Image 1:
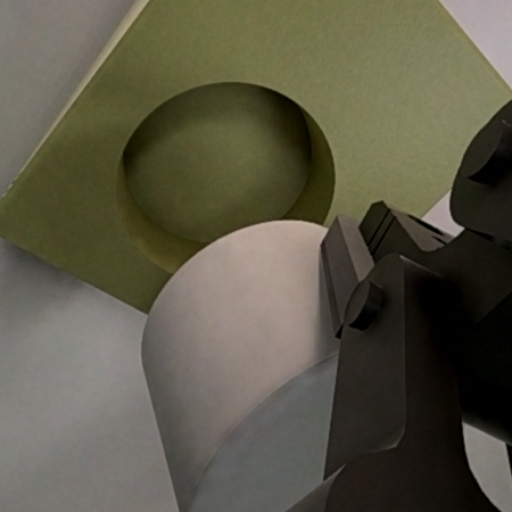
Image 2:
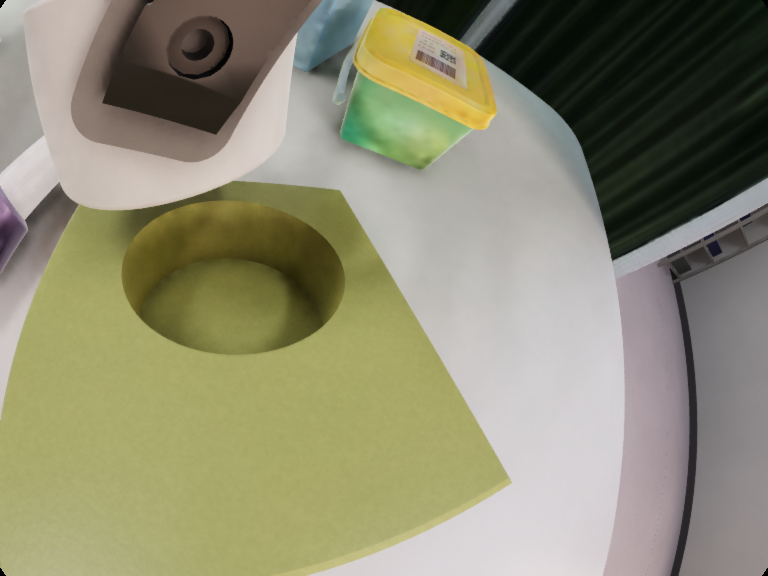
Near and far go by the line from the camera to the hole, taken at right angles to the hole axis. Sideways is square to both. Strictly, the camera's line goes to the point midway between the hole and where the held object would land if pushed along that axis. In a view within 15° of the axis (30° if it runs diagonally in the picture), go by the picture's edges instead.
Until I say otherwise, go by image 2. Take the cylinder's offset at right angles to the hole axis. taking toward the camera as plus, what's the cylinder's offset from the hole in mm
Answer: -15.1 mm

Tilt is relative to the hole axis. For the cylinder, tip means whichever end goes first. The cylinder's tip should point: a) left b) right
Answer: a

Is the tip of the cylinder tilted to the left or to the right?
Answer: The tip is tilted to the right.

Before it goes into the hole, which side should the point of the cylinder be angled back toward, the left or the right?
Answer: It should be angled back toward the left.

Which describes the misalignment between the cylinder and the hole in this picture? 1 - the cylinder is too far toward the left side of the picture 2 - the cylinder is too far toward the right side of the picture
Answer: 1

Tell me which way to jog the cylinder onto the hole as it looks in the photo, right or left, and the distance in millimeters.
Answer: Right, 17.3 millimeters

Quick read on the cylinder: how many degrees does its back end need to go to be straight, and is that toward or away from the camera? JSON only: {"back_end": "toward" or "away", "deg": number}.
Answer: {"back_end": "away", "deg": 7}
